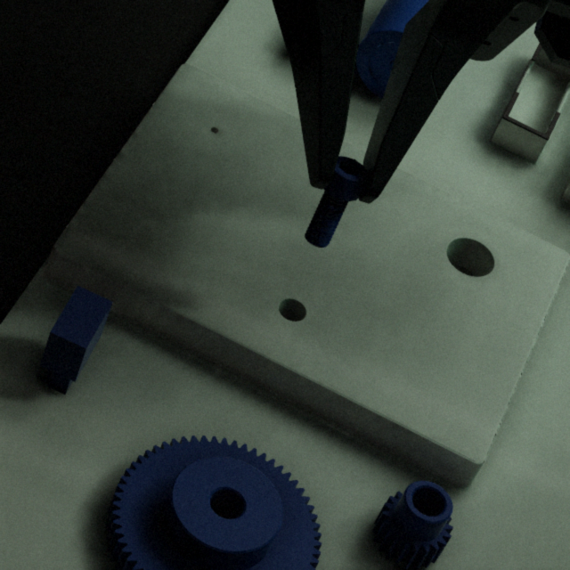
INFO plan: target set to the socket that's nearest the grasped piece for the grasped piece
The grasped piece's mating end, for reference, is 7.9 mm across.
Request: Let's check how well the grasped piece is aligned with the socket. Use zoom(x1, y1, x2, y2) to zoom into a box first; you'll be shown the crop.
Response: zoom(170, 100, 410, 340)
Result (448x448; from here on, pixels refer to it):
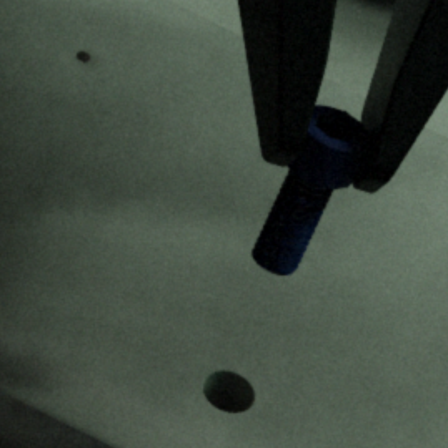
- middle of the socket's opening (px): (228, 391)
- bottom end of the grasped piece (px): (273, 261)
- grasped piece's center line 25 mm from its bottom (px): (328, 141)
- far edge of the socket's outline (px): (236, 373)
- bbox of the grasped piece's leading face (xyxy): [250, 246, 296, 277]
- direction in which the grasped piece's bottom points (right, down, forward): [-0.34, 0.76, 0.56]
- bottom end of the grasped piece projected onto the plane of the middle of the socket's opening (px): (215, 394)

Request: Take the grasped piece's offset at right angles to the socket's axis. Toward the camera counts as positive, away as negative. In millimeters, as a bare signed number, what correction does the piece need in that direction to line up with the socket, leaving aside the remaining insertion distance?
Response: -2

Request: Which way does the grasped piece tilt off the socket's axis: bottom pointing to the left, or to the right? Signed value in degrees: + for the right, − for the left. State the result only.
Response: -0.7

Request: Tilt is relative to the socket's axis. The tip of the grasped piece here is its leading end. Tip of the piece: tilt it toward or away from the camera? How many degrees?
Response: Away, 12.6°

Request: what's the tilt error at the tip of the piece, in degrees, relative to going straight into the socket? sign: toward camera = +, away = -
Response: +12.6°
